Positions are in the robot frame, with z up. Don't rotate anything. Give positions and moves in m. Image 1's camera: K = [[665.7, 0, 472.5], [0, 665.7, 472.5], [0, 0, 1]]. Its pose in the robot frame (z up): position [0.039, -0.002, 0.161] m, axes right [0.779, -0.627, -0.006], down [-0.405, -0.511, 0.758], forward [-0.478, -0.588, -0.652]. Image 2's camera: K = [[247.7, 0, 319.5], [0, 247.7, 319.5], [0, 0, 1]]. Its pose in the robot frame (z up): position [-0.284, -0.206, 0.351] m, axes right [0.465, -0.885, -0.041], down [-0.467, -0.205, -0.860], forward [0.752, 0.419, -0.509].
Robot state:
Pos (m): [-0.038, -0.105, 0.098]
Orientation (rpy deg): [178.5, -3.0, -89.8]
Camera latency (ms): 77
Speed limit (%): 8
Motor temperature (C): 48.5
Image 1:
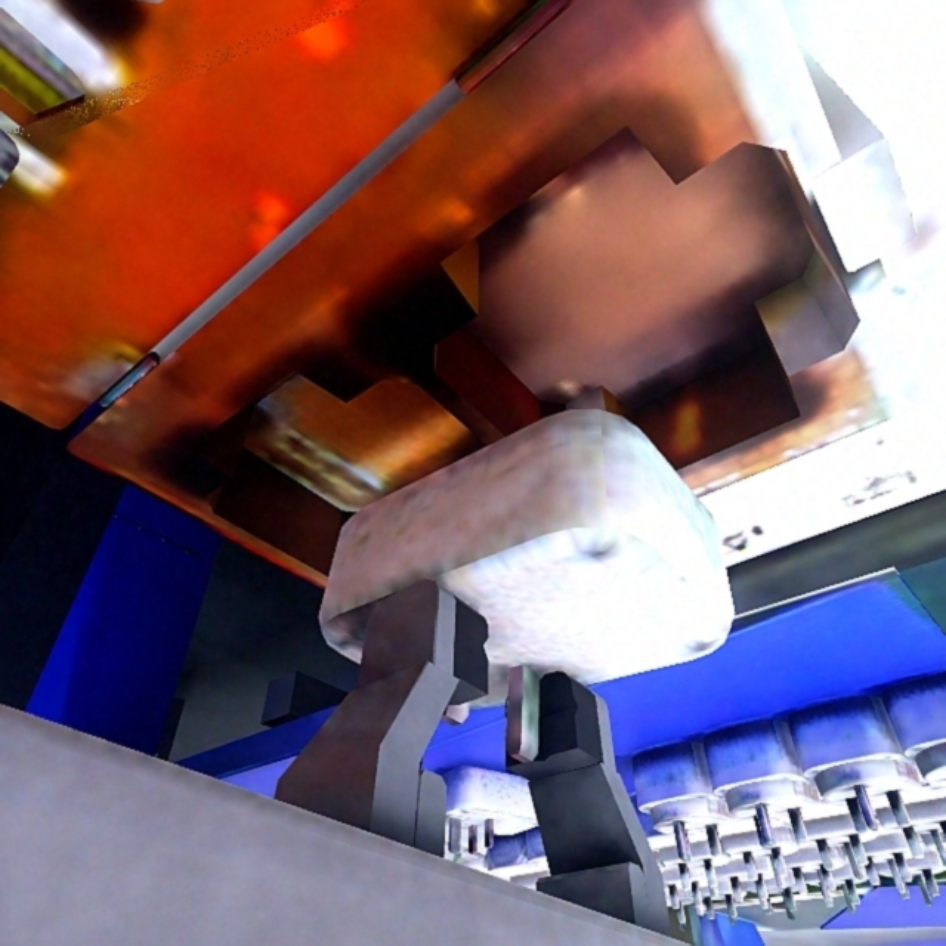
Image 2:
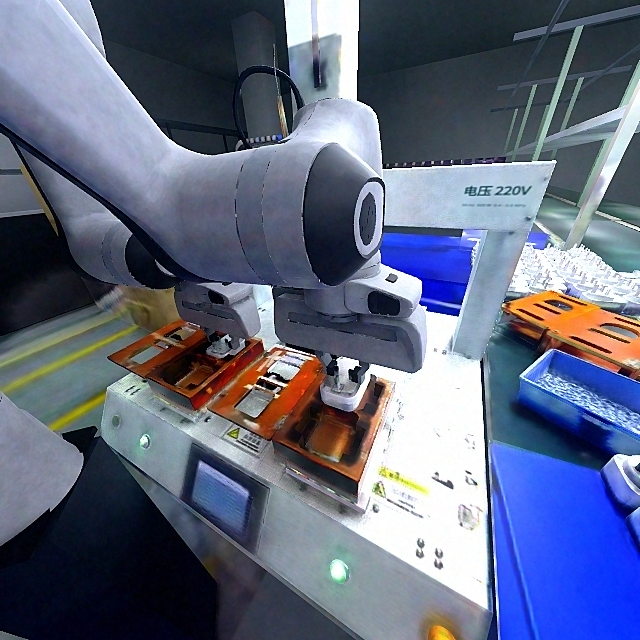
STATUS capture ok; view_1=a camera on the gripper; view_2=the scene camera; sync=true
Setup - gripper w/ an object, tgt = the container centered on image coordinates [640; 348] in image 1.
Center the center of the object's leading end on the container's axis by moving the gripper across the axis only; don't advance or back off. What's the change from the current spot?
[0.039, 0.003, 0.000]
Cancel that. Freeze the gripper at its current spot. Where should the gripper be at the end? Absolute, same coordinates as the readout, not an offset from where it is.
[-0.038, -0.105, 0.098]
